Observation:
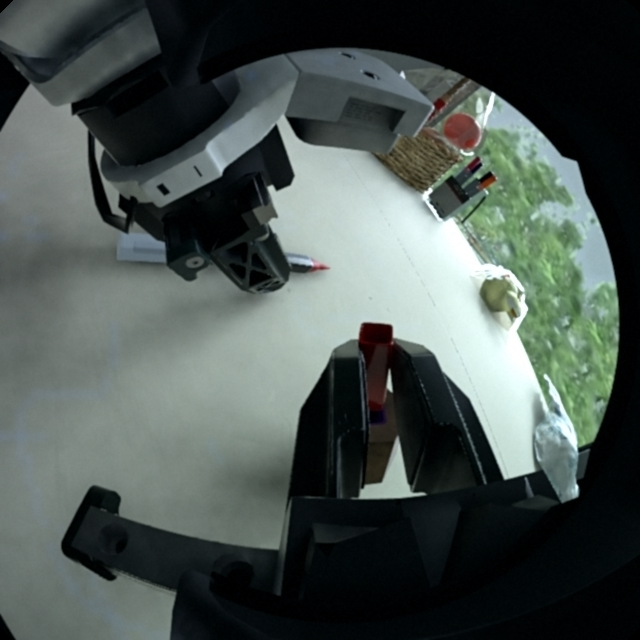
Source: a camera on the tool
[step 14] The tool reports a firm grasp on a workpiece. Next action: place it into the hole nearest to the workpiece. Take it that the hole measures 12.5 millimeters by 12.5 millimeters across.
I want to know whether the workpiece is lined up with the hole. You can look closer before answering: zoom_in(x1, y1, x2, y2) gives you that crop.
zoom_in(330, 320, 460, 450)
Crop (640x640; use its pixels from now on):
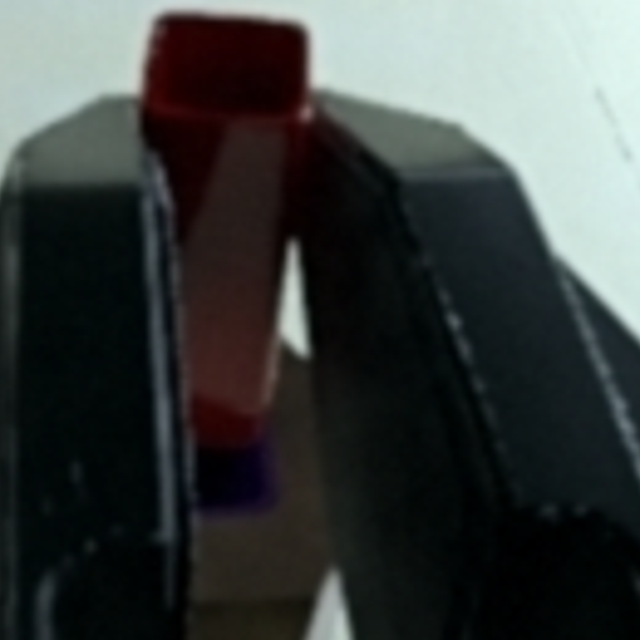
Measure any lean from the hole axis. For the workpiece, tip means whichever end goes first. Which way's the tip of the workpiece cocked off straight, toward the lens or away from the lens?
Away
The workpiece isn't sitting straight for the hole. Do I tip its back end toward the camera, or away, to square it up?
Away
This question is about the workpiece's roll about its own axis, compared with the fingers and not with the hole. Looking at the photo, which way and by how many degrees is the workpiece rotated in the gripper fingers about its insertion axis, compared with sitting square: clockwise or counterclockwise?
clockwise, 10°
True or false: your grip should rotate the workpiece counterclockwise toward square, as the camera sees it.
True
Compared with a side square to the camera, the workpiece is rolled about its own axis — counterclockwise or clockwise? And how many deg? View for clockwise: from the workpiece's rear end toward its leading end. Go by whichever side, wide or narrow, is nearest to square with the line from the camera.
2° clockwise
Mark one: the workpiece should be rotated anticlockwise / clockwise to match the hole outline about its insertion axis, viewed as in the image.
anticlockwise
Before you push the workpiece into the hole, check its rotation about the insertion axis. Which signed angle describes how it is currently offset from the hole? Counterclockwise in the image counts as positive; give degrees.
-12°
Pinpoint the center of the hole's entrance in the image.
x=185, y=449
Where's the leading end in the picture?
x=200, y=400
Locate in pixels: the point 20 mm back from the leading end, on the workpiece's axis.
x=215, y=227
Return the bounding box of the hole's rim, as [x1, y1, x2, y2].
[106, 391, 269, 511]
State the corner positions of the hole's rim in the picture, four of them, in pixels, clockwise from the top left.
x=106, y=396, x=249, y=391, x=269, y=505, x=116, y=511
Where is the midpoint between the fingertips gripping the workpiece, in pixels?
x=212, y=119
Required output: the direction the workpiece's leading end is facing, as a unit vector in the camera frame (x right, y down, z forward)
[0.06, 0.80, 0.60]
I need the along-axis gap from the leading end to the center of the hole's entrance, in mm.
7
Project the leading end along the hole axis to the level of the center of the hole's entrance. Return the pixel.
x=192, y=452
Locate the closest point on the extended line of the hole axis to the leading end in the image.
x=193, y=397
